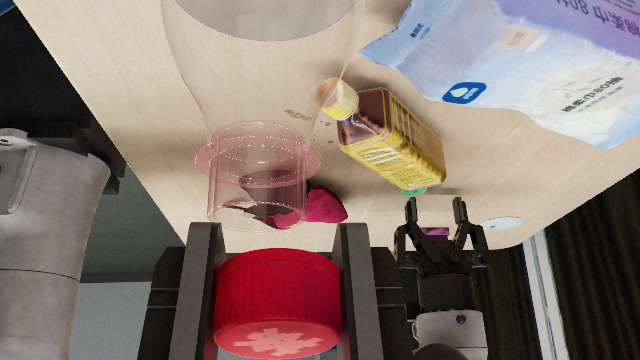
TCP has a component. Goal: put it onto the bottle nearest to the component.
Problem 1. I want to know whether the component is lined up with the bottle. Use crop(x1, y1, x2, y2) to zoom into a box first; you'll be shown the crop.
crop(120, 80, 400, 360)
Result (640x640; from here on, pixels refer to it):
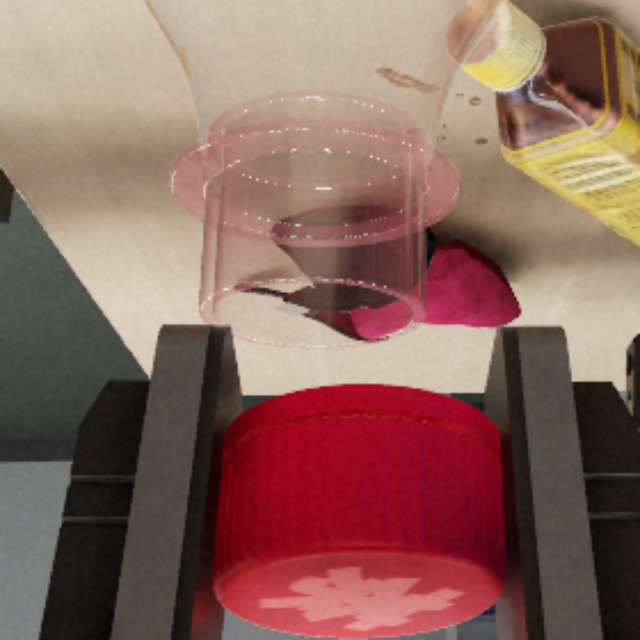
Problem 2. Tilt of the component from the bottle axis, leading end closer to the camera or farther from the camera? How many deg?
13 degrees farther
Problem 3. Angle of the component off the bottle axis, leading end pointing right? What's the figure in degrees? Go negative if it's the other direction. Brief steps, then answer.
Leading end at (363,446)
10 mm back along its center line: (362,538)
If it were straight, that would be at (363,543)
The difference has a component of 1.4 px left
At about 9.86 px/mm, that's 1.4 / 9.86 = 0.1 mm
Its tail end leans asin(0.1 / 10) = 1° that way, so its leading end points right
=> 1
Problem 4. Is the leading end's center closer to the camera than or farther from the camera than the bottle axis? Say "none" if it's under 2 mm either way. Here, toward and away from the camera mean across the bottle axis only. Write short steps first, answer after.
Leading end at (363,446), bottle at (313,317)
Gap along the axis ≈ 14.3 mm
Pushed straight on, it lands at (363,318)
Its miss has a component of 1.0 px farther from the camera
Scale that way ≈ 2.84 px/mm
Offset = 1.0 / 2.84 = 0.4 mm
=> none
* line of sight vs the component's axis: 66 degrees
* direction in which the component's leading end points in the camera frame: [-0.03, -0.82, 0.57]
